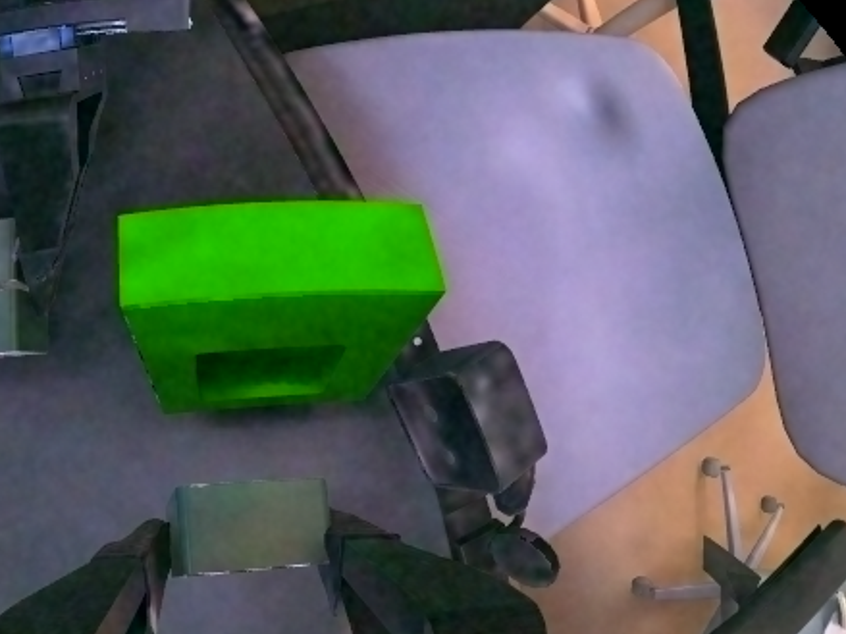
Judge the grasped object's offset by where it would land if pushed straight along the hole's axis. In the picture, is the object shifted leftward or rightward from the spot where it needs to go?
It's shifted leftward.
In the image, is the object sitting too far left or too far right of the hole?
Left
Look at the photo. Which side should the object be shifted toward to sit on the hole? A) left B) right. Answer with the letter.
B
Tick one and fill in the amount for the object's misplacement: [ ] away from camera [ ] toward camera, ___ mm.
Away from camera, 2.5 mm
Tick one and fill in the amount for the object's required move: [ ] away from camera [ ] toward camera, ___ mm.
Toward camera, 2.5 mm
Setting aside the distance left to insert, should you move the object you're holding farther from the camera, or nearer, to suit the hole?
Nearer
